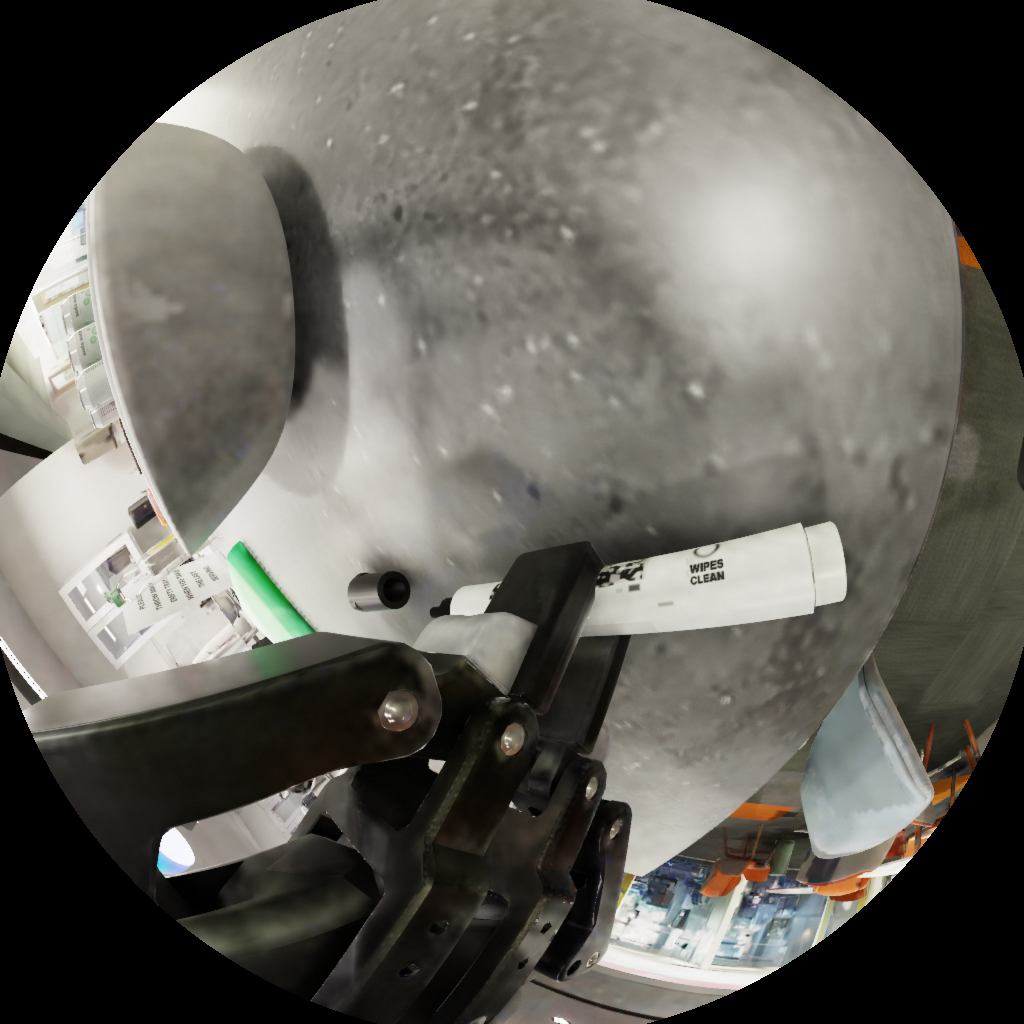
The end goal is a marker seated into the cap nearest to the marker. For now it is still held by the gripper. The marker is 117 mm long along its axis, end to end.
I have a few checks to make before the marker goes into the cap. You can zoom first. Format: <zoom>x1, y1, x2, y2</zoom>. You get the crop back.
<zoom>330, 540, 470, 680</zoom>
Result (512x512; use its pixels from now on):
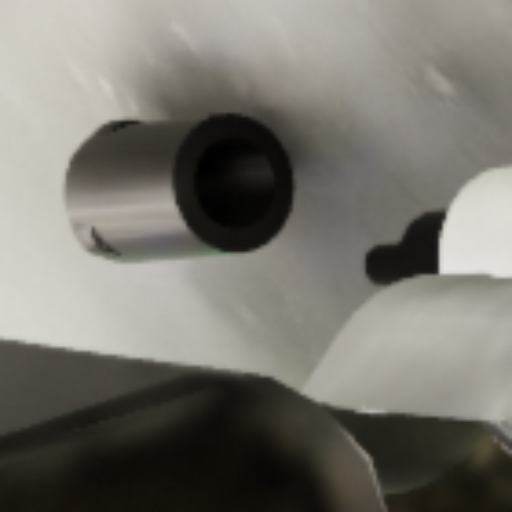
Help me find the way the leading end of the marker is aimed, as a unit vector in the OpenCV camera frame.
[-0.73, 0.22, 0.64]
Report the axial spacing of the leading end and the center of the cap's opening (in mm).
29.9
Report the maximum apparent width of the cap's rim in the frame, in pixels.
92
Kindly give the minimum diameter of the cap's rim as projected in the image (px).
79
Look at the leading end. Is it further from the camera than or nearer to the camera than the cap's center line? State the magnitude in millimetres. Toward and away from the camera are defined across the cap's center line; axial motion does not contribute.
2.4 mm nearer
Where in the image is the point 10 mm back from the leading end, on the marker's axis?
[433, 263]
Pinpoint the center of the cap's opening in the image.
[234, 183]
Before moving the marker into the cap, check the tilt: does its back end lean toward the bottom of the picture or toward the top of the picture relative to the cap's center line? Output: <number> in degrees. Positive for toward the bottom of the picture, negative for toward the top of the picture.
0
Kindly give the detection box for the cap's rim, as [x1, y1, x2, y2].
[194, 137, 274, 229]
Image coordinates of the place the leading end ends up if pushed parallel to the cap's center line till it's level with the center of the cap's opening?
[222, 267]
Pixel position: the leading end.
[369, 265]
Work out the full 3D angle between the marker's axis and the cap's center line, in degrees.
1
